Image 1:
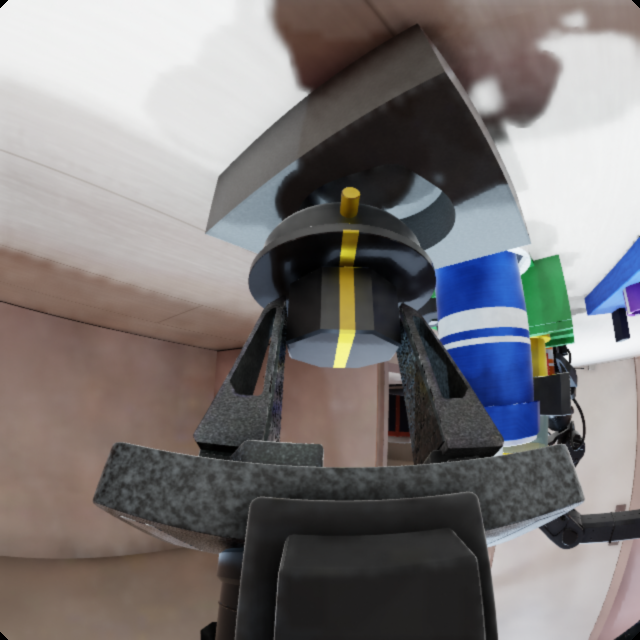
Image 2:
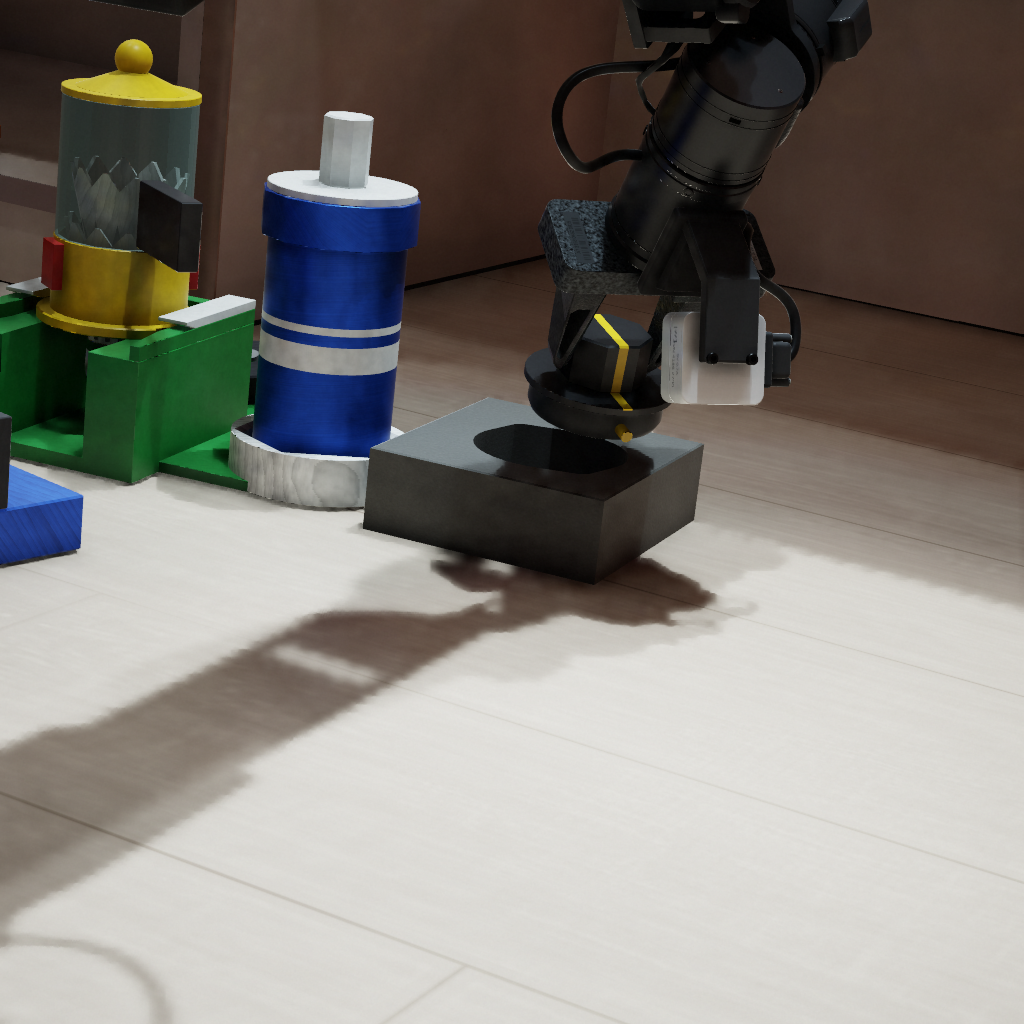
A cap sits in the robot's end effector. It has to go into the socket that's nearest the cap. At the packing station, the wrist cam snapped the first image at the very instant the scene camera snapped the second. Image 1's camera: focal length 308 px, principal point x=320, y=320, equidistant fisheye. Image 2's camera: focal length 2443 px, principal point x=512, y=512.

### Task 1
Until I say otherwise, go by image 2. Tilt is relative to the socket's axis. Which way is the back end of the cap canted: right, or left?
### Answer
It's canted right.
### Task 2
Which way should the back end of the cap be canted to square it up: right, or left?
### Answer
It should be canted left.
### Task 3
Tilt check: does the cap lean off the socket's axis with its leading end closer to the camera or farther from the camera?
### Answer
farther
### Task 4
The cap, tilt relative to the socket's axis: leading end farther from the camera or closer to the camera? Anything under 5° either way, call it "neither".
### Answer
farther
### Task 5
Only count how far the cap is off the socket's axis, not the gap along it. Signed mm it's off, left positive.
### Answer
-20 mm
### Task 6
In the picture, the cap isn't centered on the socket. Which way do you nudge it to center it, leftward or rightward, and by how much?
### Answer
Leftward, 20 mm
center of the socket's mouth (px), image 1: x=376, y=225
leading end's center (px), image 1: x=341, y=255
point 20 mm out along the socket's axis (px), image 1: x=378, y=260
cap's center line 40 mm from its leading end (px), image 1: x=342, y=338
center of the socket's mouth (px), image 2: x=550, y=448
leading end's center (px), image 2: x=593, y=411
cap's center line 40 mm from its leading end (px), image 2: x=607, y=340
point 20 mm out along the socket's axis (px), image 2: x=555, y=410
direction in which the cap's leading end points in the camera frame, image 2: [-0.16, 0.89, 0.44]
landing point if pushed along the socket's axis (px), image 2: x=588, y=452
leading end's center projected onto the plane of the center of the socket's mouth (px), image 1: x=341, y=215
